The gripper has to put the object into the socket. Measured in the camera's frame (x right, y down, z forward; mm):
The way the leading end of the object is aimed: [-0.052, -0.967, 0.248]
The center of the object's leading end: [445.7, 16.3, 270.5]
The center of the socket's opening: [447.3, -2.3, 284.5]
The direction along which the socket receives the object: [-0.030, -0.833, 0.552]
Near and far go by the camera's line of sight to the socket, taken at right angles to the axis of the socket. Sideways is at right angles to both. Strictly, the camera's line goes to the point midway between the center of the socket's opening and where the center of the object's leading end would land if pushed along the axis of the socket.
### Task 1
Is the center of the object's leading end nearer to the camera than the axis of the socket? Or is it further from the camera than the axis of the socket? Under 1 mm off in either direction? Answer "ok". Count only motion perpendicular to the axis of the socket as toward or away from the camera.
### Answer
nearer
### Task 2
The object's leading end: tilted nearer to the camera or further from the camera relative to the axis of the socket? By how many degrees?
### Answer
10° nearer
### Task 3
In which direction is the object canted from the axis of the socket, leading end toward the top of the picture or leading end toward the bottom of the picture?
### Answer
up
